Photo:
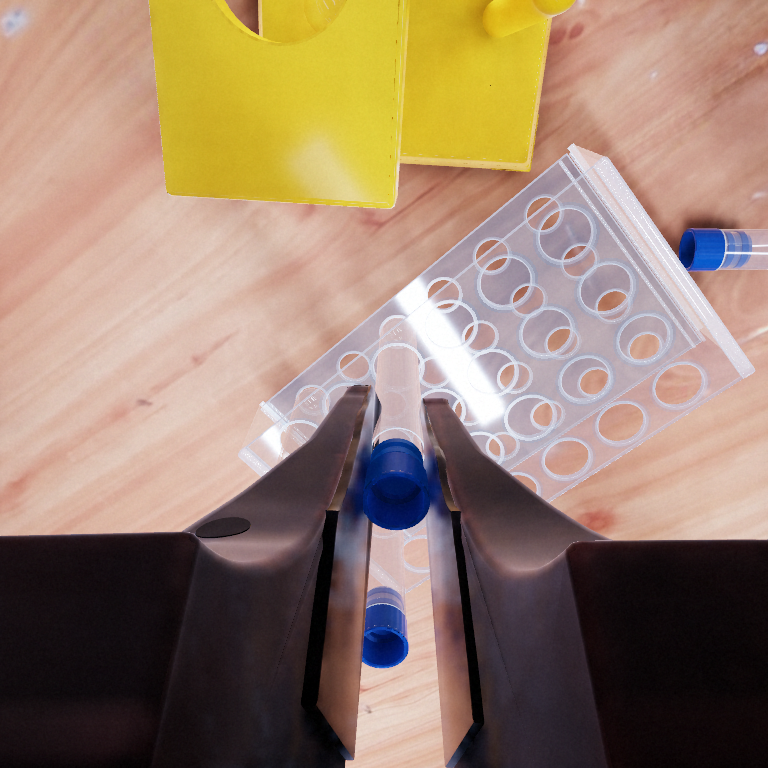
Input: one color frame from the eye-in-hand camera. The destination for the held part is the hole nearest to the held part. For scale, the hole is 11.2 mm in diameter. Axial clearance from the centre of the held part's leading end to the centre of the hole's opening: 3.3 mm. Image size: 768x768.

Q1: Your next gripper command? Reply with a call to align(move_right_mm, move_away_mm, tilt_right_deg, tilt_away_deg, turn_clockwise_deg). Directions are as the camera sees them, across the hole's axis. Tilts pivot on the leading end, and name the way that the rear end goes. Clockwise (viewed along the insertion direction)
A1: align(0.1, 0.6, 0, 3, 0)
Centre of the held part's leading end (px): (396, 457)
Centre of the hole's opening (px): (397, 451)
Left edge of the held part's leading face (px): (370, 457)
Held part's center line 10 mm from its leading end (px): (396, 483)
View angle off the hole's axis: 32 degrees
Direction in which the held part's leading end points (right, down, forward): [0.03, -0.39, 0.92]
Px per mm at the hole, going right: 4.6
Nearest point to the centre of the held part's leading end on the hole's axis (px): (397, 460)
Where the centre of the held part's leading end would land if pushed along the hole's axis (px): (396, 449)
